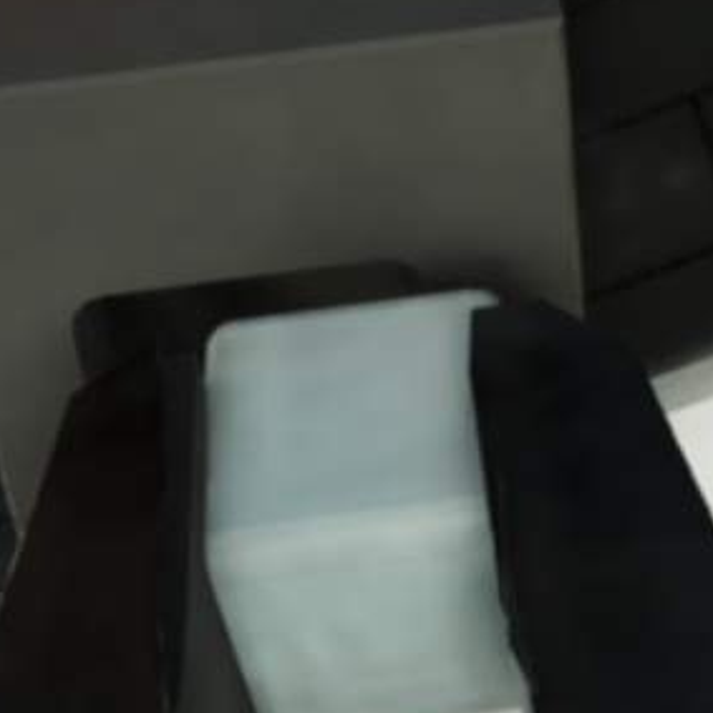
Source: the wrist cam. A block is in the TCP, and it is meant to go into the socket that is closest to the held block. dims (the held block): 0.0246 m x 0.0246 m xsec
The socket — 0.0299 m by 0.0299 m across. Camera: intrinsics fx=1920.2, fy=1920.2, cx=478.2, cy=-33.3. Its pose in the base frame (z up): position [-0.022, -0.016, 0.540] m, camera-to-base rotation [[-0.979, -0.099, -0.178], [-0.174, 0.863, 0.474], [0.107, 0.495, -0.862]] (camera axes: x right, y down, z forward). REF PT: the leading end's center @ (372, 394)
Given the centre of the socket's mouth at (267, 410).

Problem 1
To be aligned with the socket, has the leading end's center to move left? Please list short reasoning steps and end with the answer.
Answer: Leading end at (372, 394), socket at (267, 410)
Gap along the axis ≈ 4.5 mm
Pushed straight in, it lands at (369, 358)
Its miss has a component of 104.9 px right
Scale that way ≈ 11.49 px/mm
Offset = 104.9 / 11.49 = 9.1 mm
Final answer: yes
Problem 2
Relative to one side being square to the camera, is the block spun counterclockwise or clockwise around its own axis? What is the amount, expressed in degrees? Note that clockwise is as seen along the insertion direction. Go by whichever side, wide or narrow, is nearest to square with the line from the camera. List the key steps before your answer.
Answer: Across its leading end, its midline runs from (231, 413) to (513, 375)
Square to the camera, that would run from (229, 402) to (513, 386)
So it's rolled about 6° counterclockwise
Final answer: 6° counterclockwise
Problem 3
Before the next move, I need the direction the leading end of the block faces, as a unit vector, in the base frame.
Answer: [-0.02, -0.09, -1.00]
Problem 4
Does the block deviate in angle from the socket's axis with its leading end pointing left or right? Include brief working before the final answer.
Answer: Leading end at (372, 394)
20 mm back along its center line: (380, 591)
If it were straight, that would be at (388, 575)
The difference has a component of 8.2 px left
At about 13.15 px/mm, that's 8.2 / 13.15 = 0.6 mm
Its back end leans asin(0.6 / 20) = 2° that way, so its leading end points right
Final answer: right
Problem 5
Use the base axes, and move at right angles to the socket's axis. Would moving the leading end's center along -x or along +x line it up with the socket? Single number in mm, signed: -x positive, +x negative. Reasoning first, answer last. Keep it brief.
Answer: Move right ≈ -9.1 mm, along [-0.99, -0.17, 0.00]
Move to the far side ≈ 5.1 mm, along [-0.17, 0.99, 0.00]
x: -9.1 × -0.99 + 5.1 × -0.17 = 8.1 mm
Final answer: -8.1
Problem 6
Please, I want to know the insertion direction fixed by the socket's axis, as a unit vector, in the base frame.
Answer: [0.00, 0.00, -1.00]
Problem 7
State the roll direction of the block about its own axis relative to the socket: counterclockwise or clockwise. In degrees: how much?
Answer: 2° counterclockwise
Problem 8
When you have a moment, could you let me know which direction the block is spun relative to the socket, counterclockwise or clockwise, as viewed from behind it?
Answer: Counterclockwise
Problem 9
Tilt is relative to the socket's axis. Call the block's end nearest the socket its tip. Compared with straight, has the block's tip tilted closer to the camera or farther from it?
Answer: Closer to the camera.
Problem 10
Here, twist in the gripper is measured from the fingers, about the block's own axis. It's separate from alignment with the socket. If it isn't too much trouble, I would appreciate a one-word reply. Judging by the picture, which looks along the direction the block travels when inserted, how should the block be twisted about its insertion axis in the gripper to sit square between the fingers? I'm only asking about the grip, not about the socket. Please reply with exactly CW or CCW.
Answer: CCW
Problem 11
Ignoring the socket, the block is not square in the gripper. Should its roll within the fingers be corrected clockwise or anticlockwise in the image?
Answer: Anticlockwise
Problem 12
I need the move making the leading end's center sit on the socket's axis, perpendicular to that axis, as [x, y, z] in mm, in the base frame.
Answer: [8.1, 6.5, 0.0]
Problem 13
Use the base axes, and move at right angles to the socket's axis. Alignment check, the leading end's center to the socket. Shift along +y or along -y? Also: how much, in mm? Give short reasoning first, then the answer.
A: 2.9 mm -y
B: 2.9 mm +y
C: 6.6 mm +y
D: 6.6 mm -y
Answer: Move right ≈ -9.1 mm, along [-0.99, -0.17, 0.00]
Move to the far side ≈ 5.1 mm, along [-0.17, 0.99, 0.00]
y: -9.1 × -0.17 + 5.1 × 0.99 = 6.6 mm
Final answer: C
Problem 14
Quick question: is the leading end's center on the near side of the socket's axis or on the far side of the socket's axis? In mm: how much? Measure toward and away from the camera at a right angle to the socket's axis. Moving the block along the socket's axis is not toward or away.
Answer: 5.1 mm to the near side
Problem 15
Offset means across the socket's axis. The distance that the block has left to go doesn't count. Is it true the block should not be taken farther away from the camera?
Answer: No
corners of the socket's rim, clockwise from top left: (64, 300), (420, 254), (450, 509), (125, 553)
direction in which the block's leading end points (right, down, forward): [-0.08, -0.57, 0.82]
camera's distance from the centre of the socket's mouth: 17.4 cm
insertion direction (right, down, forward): [-0.11, -0.50, 0.86]
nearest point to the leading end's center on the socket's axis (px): (267, 446)
